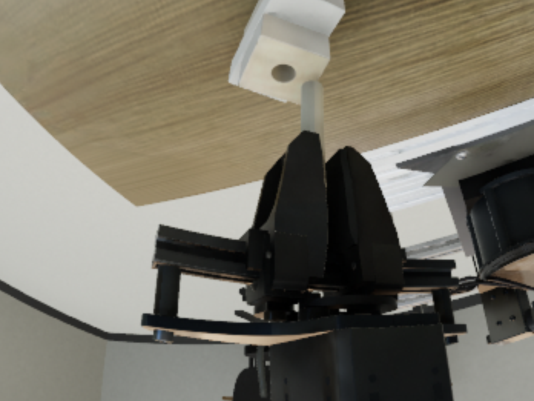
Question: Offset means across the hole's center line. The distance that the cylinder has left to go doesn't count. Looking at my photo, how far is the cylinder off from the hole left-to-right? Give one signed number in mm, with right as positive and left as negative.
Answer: +11.5 mm

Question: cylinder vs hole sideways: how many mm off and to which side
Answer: 11.5 mm, right

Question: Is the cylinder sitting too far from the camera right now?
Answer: Yes

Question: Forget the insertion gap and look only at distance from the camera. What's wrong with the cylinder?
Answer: Too far from the camera.

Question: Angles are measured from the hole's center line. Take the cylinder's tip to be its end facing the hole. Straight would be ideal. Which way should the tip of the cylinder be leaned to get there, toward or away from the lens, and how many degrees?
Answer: Away from the lens, 7°

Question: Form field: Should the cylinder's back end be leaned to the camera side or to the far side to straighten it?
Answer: The back end should be leaned 7° to the camera side.

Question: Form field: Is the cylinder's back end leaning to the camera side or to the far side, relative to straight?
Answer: The back end leans 7° to the far side.
